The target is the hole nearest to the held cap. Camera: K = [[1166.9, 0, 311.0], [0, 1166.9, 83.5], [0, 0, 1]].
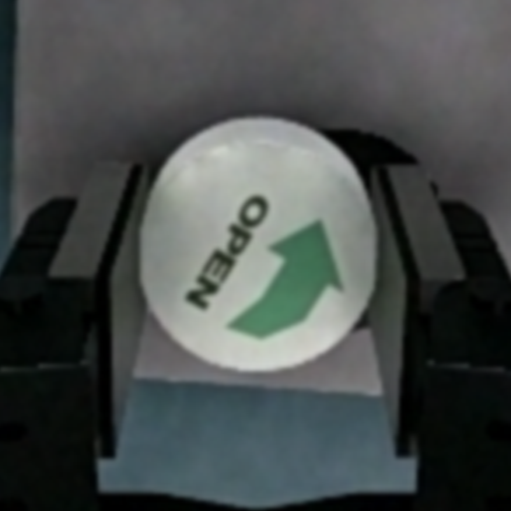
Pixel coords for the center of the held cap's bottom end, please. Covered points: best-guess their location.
(258, 228)

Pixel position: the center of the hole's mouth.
(332, 234)

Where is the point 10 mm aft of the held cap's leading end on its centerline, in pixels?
(258, 250)

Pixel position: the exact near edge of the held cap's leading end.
(251, 117)

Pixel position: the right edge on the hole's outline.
(445, 227)

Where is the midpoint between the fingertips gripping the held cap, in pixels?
(258, 249)

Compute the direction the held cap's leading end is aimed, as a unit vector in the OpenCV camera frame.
[-0.04, -0.18, 0.98]

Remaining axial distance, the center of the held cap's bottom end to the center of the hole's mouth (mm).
4 mm

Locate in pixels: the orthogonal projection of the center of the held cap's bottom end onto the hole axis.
(334, 245)

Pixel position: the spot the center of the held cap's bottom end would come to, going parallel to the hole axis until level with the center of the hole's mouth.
(258, 217)

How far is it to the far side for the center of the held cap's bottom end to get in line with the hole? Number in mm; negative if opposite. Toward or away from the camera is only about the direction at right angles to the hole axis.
3

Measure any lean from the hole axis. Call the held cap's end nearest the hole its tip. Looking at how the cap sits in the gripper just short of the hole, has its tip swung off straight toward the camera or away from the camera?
Its tip has swung 8° away from the camera.

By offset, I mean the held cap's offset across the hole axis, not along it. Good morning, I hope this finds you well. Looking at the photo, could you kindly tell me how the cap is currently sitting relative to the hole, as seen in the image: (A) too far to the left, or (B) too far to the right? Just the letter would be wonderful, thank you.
A

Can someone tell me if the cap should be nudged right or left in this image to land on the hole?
It should be nudged right.
